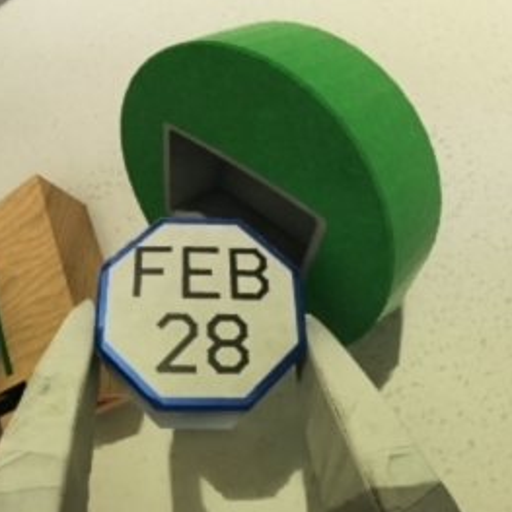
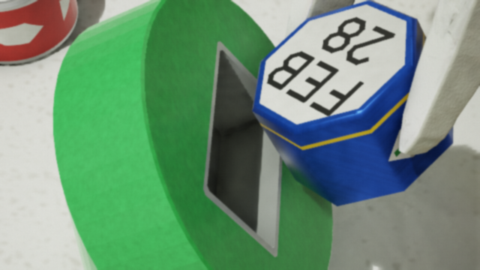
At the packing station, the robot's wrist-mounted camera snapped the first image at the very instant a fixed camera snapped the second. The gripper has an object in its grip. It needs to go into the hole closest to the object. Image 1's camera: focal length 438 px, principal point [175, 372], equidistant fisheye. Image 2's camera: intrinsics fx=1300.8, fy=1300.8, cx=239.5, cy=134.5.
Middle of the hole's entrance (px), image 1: [231, 213]
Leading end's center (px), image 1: [259, 272]
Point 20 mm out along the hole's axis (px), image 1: [184, 245]
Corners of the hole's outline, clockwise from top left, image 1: [168, 127], [318, 220], [288, 301], [169, 211]
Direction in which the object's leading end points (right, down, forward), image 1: [0.71, -0.68, 0.18]
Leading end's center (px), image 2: [277, 122]
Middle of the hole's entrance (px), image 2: [247, 147]
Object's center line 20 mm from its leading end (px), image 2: [334, 107]
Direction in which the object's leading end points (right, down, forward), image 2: [-0.89, 0.23, 0.38]
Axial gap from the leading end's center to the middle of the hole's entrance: 4 mm
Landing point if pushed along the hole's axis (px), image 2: [268, 125]
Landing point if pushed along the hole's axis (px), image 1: [266, 266]
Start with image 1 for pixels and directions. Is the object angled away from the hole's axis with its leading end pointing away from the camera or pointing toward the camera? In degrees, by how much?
6 degrees toward
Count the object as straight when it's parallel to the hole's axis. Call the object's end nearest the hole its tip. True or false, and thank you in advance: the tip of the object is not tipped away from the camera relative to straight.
True
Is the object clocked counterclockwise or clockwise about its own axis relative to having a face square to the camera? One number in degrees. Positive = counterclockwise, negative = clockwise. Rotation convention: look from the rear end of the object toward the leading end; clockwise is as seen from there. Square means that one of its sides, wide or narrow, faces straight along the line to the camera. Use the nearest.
13
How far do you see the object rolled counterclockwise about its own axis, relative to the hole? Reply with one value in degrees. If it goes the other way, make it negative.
-7
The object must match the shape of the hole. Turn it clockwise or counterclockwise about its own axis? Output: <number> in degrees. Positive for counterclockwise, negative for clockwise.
7
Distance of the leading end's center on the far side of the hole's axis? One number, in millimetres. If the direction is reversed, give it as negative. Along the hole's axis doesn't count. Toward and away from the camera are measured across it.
2
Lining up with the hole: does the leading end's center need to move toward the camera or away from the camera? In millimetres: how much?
2 mm toward
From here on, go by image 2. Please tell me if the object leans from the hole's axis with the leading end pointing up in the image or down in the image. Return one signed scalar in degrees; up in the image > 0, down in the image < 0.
5
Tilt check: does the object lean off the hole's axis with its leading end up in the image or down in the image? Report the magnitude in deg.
5 degrees up
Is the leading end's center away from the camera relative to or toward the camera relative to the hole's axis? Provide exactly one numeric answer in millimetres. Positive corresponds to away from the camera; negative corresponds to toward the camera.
19
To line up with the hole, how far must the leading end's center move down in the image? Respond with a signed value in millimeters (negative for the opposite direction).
4
